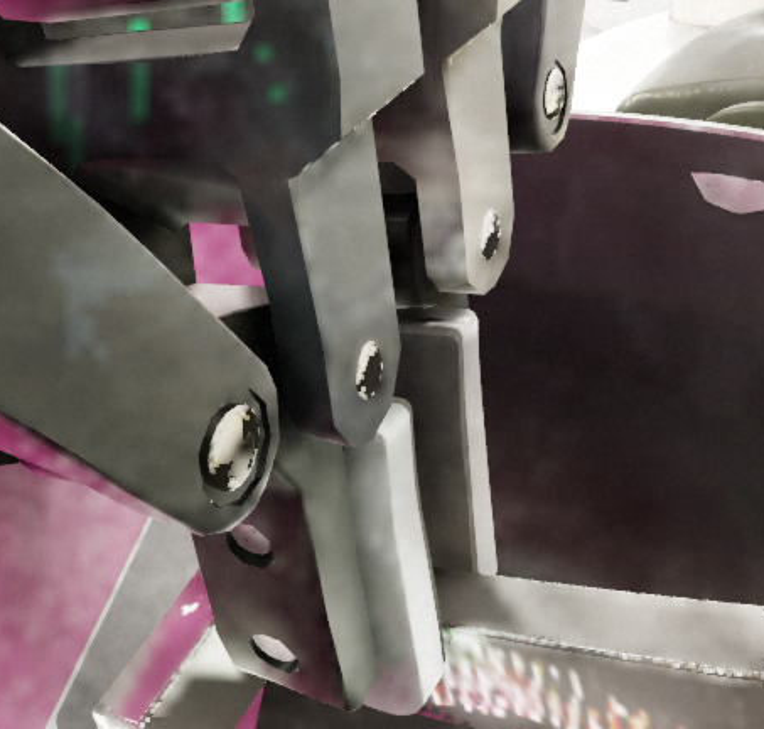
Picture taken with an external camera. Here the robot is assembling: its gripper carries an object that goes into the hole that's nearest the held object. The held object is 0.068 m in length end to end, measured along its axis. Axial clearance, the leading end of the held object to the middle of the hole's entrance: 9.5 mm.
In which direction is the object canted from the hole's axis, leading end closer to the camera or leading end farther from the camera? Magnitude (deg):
farther, 20 degrees

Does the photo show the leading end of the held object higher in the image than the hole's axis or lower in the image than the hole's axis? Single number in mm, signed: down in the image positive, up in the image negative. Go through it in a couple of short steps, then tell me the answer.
Leading end at (227, 582), hole at (160, 574)
Gap along the axis ≈ 9.5 mm
Pushed straight in, it lands at (161, 572)
Its miss has a component of 1.7 px up in the image
Scale that way ≈ 7.53 px/mm
Offset = 1.7 / 7.53 = 0.2 mm
=> -0.2

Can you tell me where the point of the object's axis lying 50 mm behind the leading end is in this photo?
(635, 644)

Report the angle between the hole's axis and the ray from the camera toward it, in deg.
68 degrees

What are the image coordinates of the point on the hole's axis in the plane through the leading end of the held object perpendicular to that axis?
(227, 584)

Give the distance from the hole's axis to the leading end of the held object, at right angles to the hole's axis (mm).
0.3 mm
